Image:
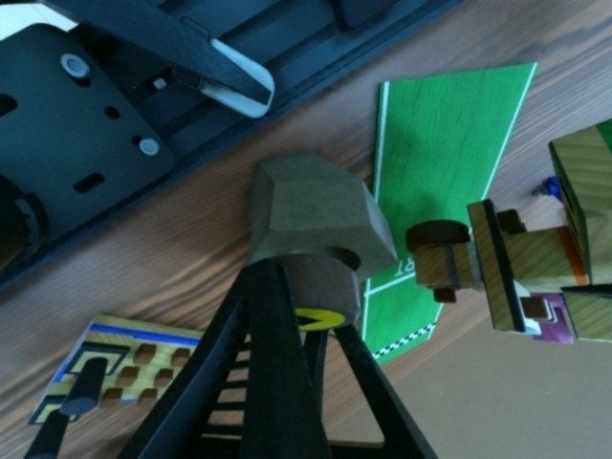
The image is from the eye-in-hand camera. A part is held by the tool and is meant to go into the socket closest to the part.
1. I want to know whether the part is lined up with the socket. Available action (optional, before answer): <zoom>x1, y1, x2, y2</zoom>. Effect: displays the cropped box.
<zoom>140, 40, 450, 350</zoom>
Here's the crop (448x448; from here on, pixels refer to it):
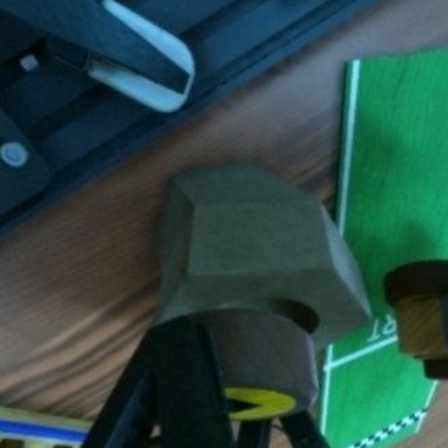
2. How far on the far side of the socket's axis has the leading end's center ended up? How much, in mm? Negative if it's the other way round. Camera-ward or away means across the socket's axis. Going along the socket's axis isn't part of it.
-33.9
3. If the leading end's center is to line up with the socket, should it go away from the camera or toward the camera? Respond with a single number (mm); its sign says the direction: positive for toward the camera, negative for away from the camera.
-33.9
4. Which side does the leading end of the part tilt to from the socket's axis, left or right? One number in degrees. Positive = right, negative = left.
-0.2
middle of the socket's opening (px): [261, 326]
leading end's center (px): [231, 342]
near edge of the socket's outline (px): [262, 296]
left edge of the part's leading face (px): [158, 343]
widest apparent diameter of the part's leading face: 151 px
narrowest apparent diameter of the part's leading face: 61 px
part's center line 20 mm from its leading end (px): [231, 405]
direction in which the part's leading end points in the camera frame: [-0.01, -0.82, 0.58]
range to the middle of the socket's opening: 14.7 cm
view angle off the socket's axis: 64.5°
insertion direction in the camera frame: [0.00, -0.82, 0.57]
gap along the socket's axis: 21.8 mm
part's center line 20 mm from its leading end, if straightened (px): [231, 405]
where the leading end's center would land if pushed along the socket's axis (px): [232, 286]
